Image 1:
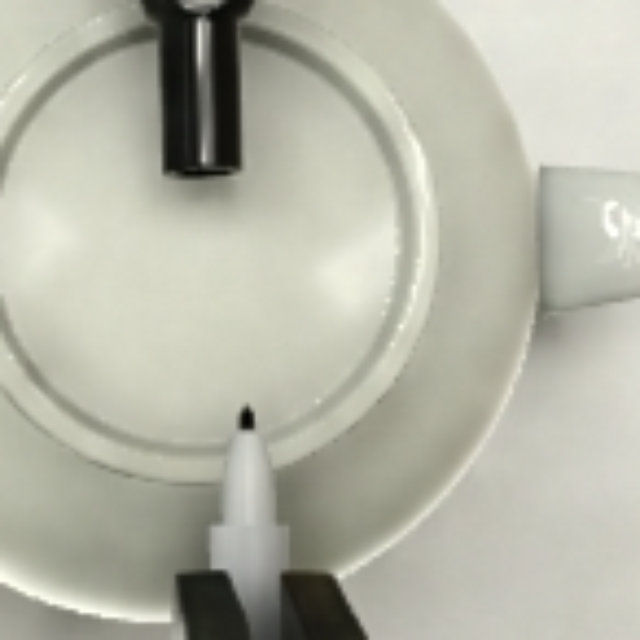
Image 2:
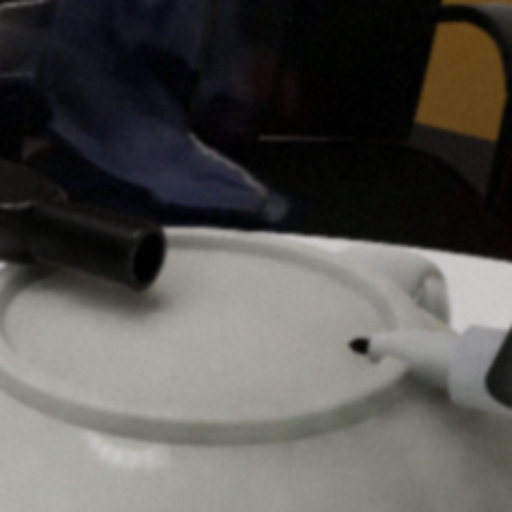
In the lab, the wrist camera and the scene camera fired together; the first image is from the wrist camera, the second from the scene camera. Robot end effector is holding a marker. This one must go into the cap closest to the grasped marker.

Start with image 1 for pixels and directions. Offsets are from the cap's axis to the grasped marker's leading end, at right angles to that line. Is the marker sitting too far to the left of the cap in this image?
No
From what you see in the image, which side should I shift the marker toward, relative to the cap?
The left
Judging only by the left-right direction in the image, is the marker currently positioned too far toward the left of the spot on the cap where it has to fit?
No
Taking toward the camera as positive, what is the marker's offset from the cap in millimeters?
-7.4 mm
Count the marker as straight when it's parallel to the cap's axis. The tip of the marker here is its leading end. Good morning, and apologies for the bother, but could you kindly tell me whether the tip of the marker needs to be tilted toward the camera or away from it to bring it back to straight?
Toward
